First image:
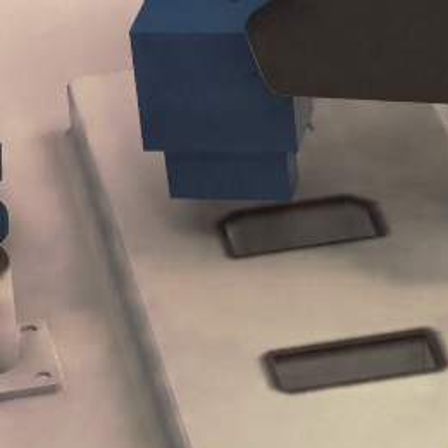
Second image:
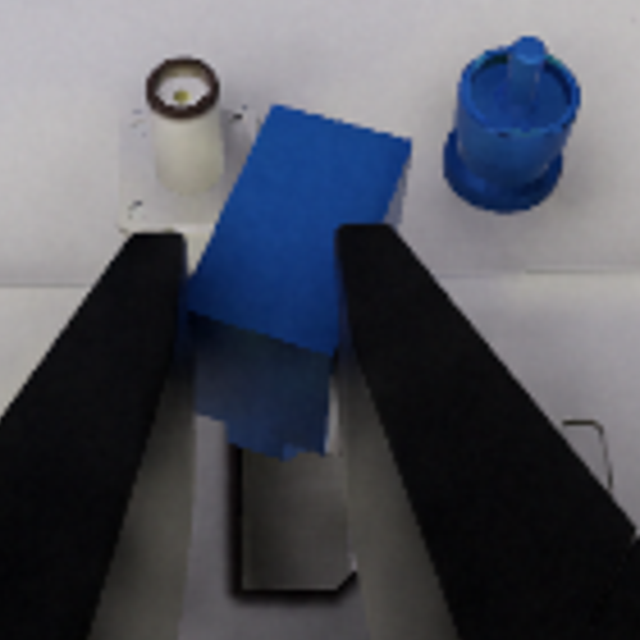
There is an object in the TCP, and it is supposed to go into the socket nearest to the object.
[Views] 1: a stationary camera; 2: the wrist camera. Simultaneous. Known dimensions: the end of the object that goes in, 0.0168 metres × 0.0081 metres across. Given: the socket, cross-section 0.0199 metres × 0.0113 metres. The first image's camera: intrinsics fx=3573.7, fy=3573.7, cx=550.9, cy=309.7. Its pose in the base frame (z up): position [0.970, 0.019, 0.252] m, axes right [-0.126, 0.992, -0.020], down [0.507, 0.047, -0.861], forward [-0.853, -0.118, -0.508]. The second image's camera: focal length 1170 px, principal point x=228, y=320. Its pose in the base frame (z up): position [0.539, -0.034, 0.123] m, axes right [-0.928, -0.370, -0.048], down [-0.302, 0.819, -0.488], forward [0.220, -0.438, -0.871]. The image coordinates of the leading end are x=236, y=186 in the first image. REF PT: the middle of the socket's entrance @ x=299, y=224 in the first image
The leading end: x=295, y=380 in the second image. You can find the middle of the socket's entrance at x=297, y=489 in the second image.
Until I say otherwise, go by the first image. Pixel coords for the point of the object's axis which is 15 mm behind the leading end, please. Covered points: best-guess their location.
x=225, y=86

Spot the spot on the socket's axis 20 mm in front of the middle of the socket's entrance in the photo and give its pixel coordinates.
x=291, y=93

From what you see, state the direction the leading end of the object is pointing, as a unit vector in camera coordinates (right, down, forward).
[0.05, 0.86, 0.51]

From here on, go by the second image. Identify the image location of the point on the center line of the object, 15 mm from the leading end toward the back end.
x=297, y=297

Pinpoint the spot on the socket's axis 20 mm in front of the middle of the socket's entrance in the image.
x=298, y=401

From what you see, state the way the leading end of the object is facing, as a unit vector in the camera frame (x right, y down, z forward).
[0.04, 0.51, 0.86]

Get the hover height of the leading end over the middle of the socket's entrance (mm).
7.2

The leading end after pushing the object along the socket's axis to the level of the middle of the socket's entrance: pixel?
x=295, y=411

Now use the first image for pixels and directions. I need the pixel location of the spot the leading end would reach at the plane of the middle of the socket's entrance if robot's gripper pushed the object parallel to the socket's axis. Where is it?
x=239, y=232

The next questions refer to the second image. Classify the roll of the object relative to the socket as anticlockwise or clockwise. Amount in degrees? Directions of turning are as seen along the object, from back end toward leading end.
21 deg clockwise

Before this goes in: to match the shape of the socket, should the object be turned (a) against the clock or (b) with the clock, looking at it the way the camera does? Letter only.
a

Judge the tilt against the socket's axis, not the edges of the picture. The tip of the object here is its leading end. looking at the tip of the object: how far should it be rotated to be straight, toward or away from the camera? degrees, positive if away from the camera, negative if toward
+2°

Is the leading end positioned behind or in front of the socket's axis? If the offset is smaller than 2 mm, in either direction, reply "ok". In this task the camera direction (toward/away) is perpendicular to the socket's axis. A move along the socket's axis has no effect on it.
Behind

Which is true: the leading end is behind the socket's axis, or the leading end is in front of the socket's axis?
Behind

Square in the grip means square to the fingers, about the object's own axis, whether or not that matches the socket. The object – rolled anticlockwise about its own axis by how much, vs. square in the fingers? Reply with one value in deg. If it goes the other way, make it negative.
-22
